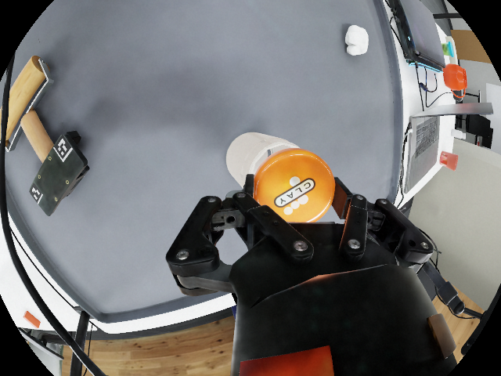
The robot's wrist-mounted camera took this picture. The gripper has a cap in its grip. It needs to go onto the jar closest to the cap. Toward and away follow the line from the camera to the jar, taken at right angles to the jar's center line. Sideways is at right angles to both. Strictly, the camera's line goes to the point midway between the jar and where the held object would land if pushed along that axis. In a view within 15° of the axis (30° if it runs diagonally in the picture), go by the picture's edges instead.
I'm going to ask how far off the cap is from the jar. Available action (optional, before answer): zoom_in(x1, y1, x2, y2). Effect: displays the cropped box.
zoom_in(240, 110, 370, 240)
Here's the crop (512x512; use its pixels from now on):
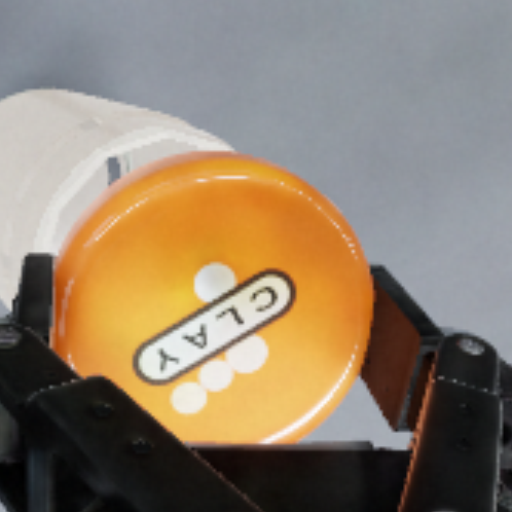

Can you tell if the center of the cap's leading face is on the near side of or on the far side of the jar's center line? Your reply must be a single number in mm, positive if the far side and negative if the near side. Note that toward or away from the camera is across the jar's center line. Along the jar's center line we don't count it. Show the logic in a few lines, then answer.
Leading end at (207, 308), jar at (161, 263)
Gap along the axis ≈ 18.9 mm
Pushed straight on, it lands at (167, 281)
Its miss has a component of 14.7 px to the far side
Scale that way ≈ 3.33 px/mm
Offset = 14.7 / 3.33 = 4.4 mm
Answer: 4.4

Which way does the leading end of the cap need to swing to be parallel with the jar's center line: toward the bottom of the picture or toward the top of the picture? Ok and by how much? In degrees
down, 11°

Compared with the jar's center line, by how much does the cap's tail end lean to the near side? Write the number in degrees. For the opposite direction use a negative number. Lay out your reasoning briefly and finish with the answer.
Leading end at (207, 308)
10 mm back along its center line: (215, 325)
If it were straight, that would be at (231, 325)
The difference has a component of 11.3 px to the near side
At about 3.49 px/mm, that's 11.3 / 3.49 = 3.2 mm
Its tail end leans asin(3.2 / 10) = 19° that way, so its leading end points to the far side
Answer: 19

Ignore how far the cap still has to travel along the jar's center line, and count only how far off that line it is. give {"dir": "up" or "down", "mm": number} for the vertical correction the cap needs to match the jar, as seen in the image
{"dir": "up", "mm": 3.0}

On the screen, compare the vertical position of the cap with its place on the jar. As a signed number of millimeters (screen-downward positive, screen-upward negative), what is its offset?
+3.0 mm
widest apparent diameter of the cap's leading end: 314 px
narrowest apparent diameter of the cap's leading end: 289 px
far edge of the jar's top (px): (243, 317)
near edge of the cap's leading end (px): (80, 213)
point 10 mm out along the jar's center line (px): (182, 276)
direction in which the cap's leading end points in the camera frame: [0.04, -0.36, 0.93]
